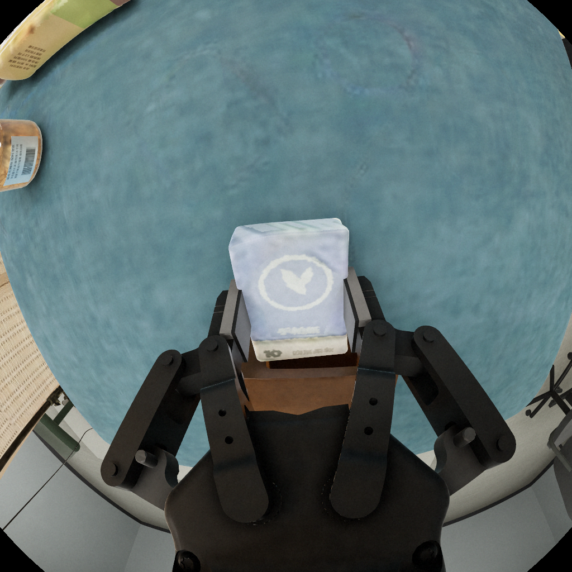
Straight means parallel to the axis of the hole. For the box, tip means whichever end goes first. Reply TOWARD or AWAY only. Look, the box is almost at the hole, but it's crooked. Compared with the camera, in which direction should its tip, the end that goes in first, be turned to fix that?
TOWARD
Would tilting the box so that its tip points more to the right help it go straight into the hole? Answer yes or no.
no
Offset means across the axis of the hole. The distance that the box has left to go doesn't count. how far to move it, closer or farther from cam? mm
closer, 2.2 mm
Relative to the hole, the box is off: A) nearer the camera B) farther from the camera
B
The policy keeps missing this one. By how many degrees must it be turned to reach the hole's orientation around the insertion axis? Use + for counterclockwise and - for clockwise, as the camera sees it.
-2°
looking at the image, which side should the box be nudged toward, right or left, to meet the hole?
right
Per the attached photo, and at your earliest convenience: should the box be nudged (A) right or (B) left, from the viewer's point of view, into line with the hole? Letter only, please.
A
